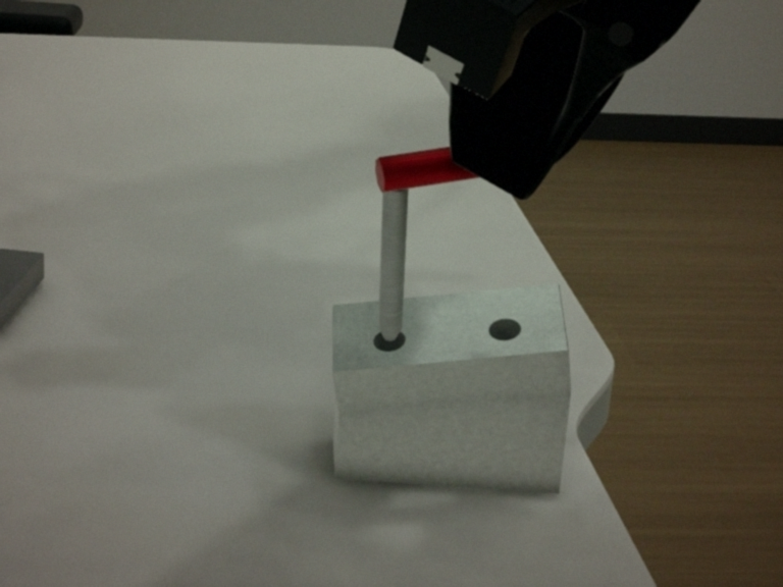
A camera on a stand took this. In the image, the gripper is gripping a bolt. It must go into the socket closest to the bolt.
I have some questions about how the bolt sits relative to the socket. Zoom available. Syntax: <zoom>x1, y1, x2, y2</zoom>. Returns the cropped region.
<zoom>310, 250, 470, 410</zoom>
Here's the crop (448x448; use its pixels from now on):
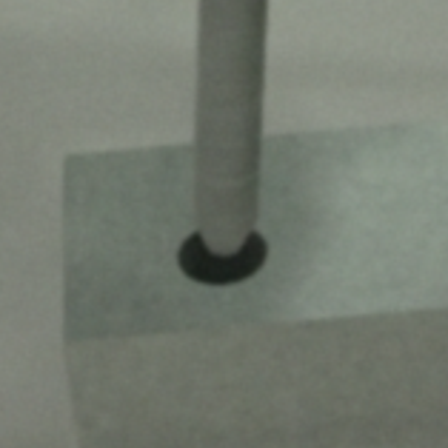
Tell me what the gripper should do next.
Tilt the bolt's tail end 8 degrees to the left, pivoting on its leading end. Move the bolt 5.2 mm further from the camera. Then guide it straight in.
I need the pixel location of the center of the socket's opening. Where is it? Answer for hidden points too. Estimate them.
(222, 254)
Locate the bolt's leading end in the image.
(223, 246)
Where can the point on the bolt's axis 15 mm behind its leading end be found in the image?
(228, 121)
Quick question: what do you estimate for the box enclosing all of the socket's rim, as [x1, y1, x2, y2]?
[177, 223, 268, 285]
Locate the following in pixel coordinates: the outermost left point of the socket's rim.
(177, 260)
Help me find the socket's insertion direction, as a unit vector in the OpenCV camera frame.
[0.11, 0.75, 0.66]
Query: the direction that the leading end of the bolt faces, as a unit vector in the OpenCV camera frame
[-0.03, 0.75, 0.66]
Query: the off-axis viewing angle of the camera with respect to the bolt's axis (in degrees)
47
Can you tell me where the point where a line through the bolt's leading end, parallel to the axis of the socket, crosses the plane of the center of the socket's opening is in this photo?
(230, 292)
